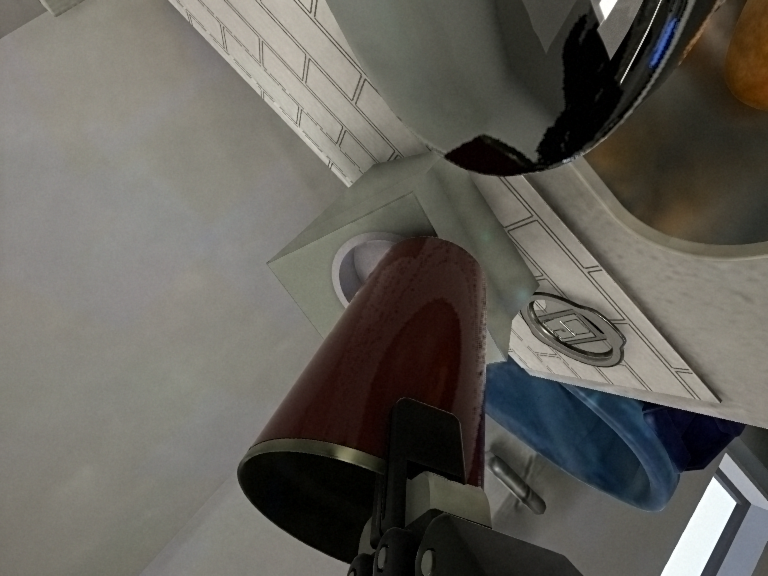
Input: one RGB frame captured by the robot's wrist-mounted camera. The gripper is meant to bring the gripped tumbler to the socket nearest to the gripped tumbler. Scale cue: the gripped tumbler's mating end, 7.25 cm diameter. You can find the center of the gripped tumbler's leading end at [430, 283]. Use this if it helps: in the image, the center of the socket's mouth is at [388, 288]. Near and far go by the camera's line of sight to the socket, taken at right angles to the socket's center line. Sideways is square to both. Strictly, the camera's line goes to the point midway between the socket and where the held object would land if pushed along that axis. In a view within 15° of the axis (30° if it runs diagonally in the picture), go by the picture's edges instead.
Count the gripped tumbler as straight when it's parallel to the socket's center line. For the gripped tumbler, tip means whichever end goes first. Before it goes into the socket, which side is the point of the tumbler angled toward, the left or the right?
It's angled toward the left.
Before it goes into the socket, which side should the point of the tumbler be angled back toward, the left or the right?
It should be angled back toward the right.
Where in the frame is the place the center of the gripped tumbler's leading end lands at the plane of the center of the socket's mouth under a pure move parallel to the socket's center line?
[433, 277]
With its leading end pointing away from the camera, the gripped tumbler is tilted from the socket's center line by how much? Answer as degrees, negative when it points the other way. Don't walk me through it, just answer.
-1
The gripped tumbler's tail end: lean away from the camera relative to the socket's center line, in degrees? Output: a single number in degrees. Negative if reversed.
1
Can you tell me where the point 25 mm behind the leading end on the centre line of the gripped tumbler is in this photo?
[421, 309]
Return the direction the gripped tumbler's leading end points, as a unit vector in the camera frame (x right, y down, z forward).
[0.28, -0.59, 0.76]
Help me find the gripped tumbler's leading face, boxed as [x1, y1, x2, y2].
[377, 235, 486, 325]
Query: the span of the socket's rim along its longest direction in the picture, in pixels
108
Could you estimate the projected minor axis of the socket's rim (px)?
83
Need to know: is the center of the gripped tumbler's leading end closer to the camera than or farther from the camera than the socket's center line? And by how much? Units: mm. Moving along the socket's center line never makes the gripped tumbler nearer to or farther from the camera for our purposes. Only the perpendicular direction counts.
25.3 mm closer
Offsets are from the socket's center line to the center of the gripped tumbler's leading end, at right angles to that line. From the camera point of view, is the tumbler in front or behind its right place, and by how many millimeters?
In front, 25.3 mm
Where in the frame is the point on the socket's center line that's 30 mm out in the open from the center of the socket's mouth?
[372, 314]
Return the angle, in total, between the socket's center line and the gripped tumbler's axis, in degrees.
4
